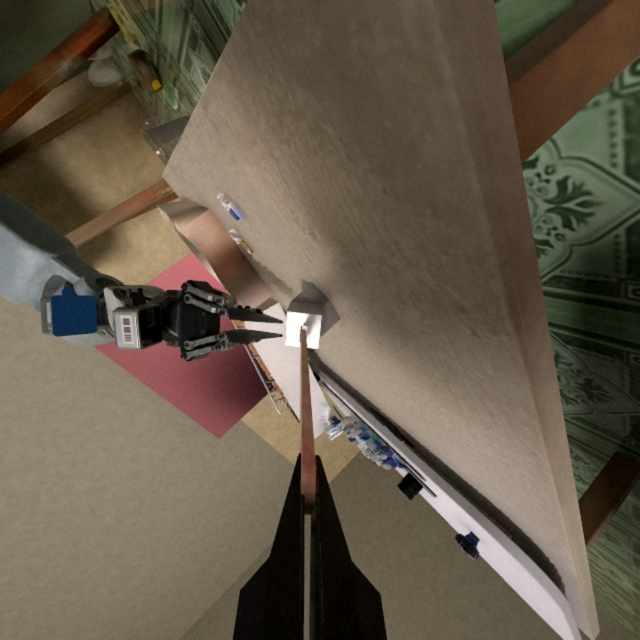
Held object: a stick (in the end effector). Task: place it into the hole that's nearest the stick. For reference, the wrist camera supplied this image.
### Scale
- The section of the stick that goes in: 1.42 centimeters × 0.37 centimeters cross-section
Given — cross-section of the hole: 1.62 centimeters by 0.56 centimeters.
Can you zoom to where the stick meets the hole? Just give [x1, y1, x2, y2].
[240, 300, 340, 400]
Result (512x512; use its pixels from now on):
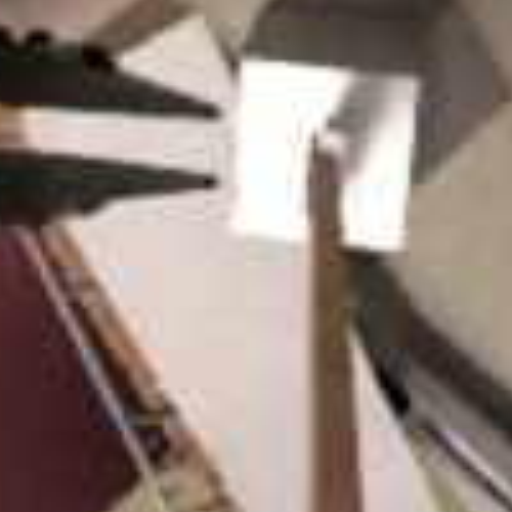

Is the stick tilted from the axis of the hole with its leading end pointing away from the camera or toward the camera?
Away

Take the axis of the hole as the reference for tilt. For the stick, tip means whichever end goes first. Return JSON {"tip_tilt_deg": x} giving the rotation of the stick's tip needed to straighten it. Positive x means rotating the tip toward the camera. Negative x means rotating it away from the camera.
{"tip_tilt_deg": 15}

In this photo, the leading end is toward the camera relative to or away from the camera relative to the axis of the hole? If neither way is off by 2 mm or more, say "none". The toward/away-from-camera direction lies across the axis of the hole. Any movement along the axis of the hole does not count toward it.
none

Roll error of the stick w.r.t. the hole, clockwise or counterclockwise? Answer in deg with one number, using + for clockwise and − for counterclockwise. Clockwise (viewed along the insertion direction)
-1

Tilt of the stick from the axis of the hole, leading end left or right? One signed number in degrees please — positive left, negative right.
4

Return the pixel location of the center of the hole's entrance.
(324, 176)

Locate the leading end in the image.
(322, 186)

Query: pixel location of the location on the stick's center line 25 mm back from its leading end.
(323, 225)

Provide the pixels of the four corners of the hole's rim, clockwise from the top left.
(311, 130), (345, 134), (338, 222), (304, 218)

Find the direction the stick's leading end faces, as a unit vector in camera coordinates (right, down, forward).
[-0.06, -0.17, 0.98]

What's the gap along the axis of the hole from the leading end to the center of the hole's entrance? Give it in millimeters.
2.7 mm

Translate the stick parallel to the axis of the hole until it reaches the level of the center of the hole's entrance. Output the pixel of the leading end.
(324, 178)

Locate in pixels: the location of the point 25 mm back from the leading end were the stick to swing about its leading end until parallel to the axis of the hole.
(303, 263)
